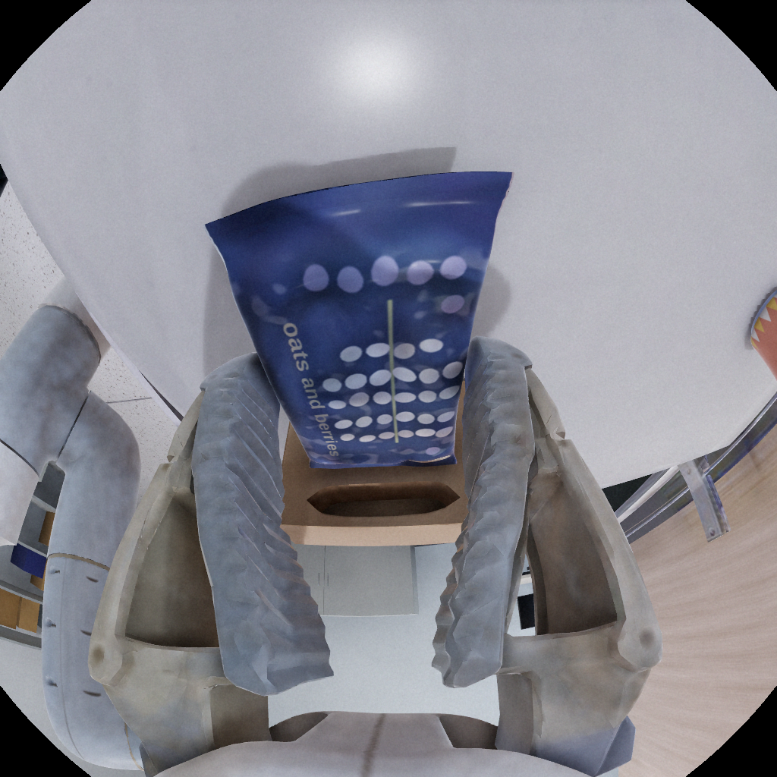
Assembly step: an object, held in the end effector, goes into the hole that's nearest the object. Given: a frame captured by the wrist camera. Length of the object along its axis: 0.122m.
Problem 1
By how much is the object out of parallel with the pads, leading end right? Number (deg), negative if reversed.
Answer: 0.4

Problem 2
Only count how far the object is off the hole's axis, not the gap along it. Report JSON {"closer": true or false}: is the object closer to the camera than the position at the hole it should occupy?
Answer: {"closer": false}
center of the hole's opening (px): (382, 499)
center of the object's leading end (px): (382, 467)
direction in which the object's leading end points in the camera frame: [0.05, 0.63, 0.77]
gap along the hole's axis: 2.1 mm
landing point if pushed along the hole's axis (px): (382, 469)
